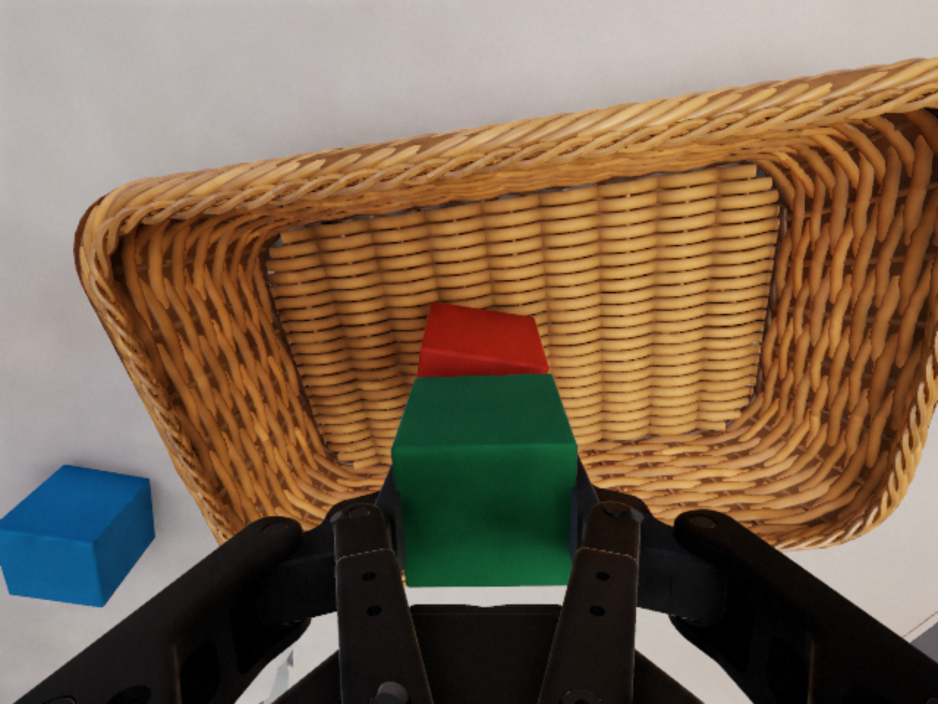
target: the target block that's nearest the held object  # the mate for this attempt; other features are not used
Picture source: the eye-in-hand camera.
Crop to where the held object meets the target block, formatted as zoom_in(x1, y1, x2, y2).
zoom_in(270, 280, 580, 590)
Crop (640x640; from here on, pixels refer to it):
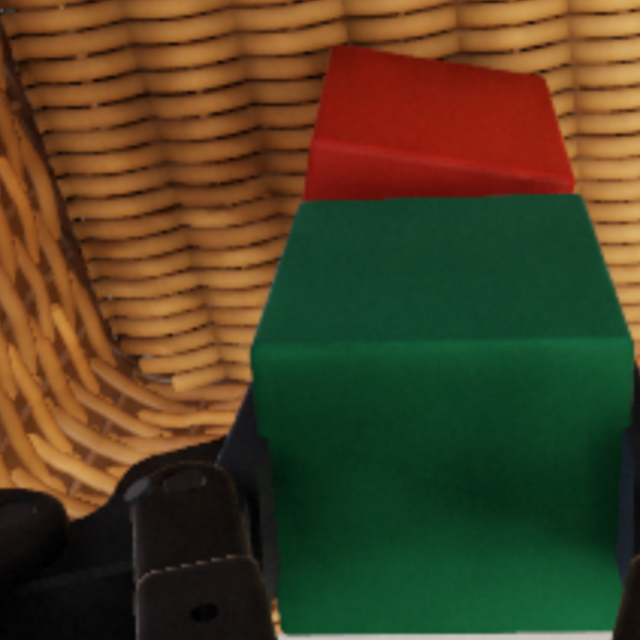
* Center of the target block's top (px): (423, 272)
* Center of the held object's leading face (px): (444, 317)
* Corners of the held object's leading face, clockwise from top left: (297, 198), (583, 190), (579, 426), (318, 431)
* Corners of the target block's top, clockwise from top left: (309, 139), (579, 179), (522, 389), (281, 357)
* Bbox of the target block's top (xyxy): [281, 139, 579, 389]
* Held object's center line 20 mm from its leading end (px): (444, 378)
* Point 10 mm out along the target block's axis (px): (423, 303)
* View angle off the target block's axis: 34°
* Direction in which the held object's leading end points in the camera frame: [0.03, -0.34, 0.94]
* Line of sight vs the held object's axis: 30°
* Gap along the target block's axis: 11 mm
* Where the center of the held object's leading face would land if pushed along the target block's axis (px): (442, 282)
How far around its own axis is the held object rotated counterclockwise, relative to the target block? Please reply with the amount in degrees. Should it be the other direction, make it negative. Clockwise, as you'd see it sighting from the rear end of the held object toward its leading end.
12
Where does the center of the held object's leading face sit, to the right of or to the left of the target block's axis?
Right
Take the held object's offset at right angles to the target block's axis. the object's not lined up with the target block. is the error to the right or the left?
to the right
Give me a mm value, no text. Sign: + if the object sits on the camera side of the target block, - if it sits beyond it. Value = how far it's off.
-2
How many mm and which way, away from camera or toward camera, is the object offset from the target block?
2 mm away from the camera.
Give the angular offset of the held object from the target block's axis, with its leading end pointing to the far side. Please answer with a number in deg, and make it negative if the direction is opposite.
7
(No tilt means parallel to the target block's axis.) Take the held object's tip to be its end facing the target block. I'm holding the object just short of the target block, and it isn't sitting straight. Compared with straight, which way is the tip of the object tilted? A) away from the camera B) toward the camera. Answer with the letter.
A
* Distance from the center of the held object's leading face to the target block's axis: 4 mm
